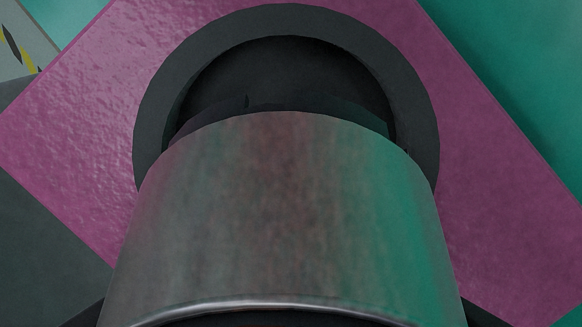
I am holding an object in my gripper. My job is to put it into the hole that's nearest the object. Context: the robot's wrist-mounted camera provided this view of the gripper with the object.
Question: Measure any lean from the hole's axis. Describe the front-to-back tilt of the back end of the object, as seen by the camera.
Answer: Leaning away from the camera
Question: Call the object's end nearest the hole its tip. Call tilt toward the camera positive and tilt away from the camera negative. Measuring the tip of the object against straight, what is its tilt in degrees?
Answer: +28°
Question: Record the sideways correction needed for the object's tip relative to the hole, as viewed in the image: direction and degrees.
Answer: Left, 2°
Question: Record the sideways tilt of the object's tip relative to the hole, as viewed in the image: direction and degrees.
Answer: Right, 2°
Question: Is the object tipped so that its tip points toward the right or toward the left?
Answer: Its tip points toward the right.
